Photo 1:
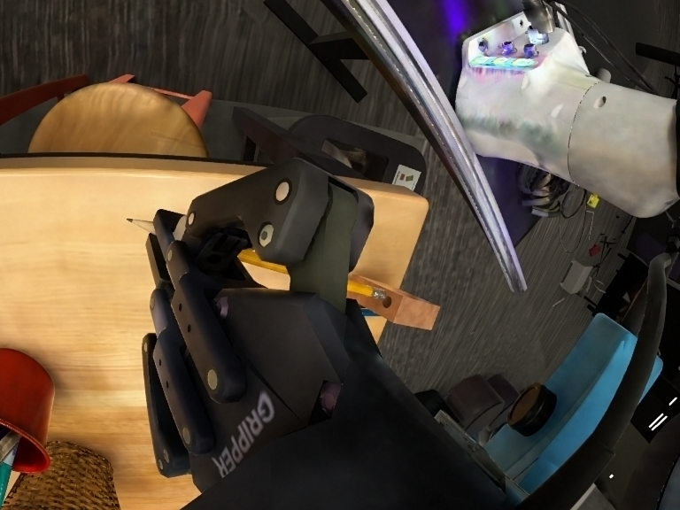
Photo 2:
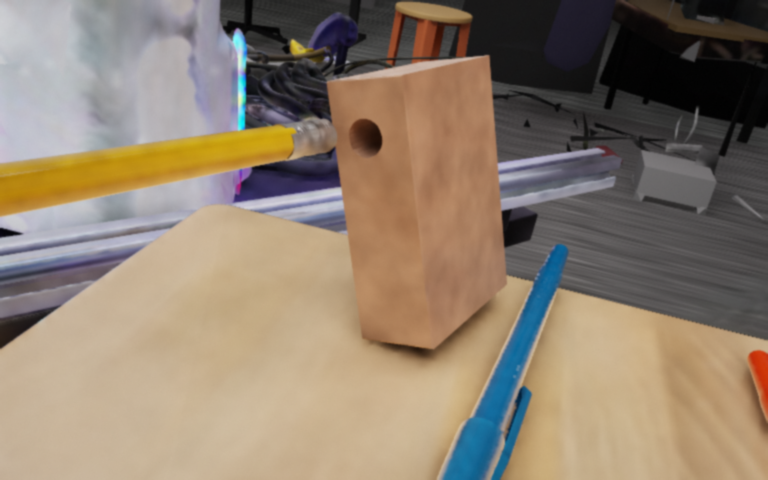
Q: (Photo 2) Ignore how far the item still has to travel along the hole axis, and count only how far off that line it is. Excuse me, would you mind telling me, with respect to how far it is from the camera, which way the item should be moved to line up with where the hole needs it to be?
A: Nearer the camera
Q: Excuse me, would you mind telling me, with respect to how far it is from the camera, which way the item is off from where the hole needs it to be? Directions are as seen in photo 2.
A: Too far from the camera
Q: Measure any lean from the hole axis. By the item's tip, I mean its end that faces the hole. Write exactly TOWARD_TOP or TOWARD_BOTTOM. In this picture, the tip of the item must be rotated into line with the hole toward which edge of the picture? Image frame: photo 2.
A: TOWARD_TOP
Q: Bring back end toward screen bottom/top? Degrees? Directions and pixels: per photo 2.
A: Toward screen bottom, 4°
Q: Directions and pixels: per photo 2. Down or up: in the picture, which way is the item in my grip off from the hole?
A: up
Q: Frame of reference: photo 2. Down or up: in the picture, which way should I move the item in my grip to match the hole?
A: down
